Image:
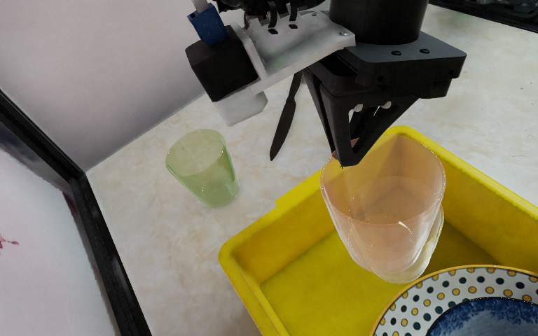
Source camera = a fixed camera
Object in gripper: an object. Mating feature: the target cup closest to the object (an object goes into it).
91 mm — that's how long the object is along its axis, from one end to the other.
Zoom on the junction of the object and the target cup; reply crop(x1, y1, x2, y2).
crop(250, 76, 510, 336)
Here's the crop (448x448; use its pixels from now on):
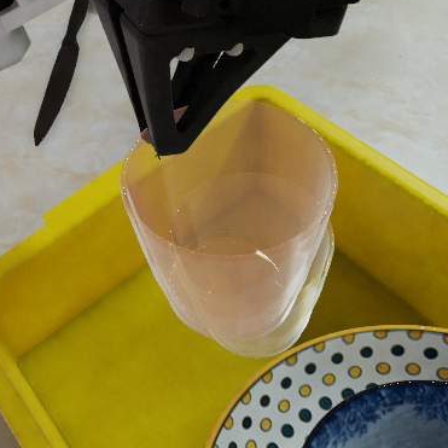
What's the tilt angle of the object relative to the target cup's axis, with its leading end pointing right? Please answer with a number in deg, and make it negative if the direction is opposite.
-2
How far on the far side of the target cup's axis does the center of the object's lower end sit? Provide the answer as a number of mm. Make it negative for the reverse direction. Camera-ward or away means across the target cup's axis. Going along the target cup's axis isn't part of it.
-31.5
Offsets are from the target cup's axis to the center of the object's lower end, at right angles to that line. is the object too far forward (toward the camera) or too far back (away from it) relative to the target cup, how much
too far forward, 31.5 mm
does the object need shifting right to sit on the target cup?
yes
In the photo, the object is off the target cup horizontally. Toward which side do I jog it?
The right side
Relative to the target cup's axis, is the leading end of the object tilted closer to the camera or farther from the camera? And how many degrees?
2° closer
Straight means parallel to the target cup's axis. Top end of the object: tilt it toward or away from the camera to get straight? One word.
toward
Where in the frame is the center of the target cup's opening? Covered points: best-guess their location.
[247, 234]
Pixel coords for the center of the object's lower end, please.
[228, 285]
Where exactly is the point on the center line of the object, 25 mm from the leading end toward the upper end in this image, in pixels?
[227, 258]
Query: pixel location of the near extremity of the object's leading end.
[233, 343]
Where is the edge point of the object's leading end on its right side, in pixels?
[294, 284]
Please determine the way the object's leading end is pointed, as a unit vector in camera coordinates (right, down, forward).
[0.24, 0.65, 0.72]
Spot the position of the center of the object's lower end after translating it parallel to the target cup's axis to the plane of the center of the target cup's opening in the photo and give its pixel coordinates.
[228, 287]
